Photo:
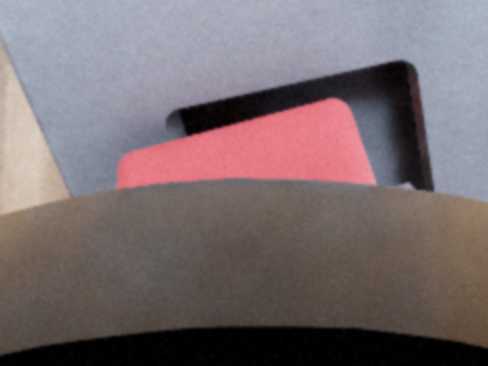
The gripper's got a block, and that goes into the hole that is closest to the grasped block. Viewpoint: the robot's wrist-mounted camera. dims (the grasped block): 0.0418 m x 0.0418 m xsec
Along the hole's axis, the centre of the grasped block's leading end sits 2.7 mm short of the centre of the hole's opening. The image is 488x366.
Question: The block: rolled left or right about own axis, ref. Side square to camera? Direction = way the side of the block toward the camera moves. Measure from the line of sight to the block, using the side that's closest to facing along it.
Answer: Left
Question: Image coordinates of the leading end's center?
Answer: x=256, y=208
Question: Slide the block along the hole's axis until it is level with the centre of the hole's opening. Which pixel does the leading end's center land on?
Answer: x=255, y=199
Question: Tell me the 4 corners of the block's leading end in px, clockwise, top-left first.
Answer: x=117, y=150, x=341, y=90, x=380, y=260, x=183, y=310
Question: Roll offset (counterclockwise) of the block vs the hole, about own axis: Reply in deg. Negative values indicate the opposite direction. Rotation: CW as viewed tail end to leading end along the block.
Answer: 1
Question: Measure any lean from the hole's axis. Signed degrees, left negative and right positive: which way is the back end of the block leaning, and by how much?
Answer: +3°
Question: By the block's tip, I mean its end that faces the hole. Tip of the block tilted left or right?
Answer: Left
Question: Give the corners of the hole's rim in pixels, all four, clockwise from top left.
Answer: x=160, y=113, x=415, y=56, x=442, y=247, x=222, y=291
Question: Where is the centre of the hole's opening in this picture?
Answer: x=309, y=184
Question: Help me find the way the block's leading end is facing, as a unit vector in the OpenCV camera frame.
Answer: [-0.08, -0.57, 0.81]
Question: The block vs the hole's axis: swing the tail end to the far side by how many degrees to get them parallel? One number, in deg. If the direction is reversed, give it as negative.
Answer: 1
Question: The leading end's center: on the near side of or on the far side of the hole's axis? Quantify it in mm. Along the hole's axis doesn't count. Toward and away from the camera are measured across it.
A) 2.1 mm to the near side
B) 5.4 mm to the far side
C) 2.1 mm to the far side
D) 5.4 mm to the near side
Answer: C
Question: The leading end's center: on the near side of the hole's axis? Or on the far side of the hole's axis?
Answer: Far side
